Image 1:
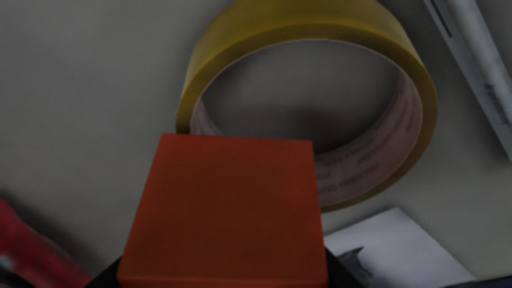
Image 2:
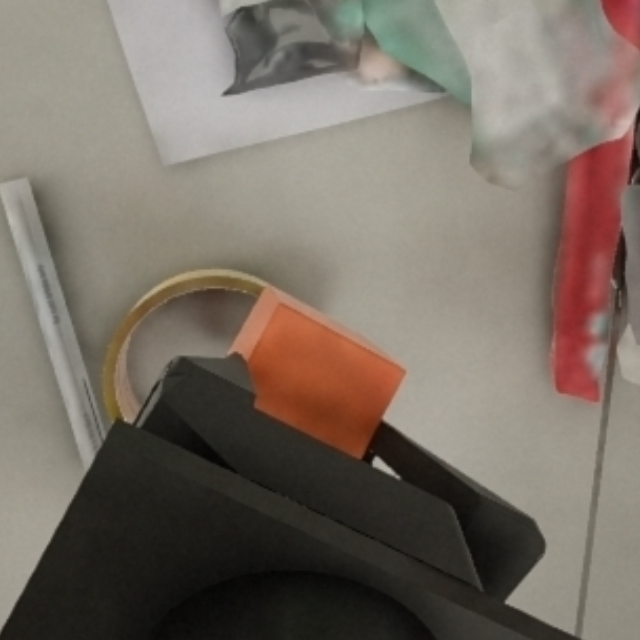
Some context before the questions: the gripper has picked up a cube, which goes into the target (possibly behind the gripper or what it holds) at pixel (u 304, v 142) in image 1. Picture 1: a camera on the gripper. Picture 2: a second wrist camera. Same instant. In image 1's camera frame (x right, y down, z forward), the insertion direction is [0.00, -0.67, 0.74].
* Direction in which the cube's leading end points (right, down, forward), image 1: [0.00, -0.68, 0.73]
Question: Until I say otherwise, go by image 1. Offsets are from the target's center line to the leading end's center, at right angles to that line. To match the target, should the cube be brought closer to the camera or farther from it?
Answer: Closer
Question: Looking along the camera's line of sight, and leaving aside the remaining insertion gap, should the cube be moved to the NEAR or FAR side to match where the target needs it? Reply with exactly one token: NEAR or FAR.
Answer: NEAR
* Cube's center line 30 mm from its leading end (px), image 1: x=230, y=261
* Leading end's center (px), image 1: x=235, y=186
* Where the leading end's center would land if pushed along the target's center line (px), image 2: x=286, y=362
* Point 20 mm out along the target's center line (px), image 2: x=213, y=393
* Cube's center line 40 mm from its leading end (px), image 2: x=301, y=396
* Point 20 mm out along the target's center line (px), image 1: x=310, y=186
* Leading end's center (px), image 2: x=288, y=365
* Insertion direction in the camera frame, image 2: [-0.12, -0.06, 0.99]
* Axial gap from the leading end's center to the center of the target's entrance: 0.49 cm
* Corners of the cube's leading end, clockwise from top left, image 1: x=161, y=131, x=312, y=138, x=292, y=228, x=174, y=224
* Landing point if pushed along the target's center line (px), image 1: x=235, y=176
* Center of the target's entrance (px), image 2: x=214, y=378
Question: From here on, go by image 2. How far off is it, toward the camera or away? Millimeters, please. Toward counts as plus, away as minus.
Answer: +1.1 mm
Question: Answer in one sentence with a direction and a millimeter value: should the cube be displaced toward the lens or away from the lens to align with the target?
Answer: It should be displaced 1.1 mm away from the lens.
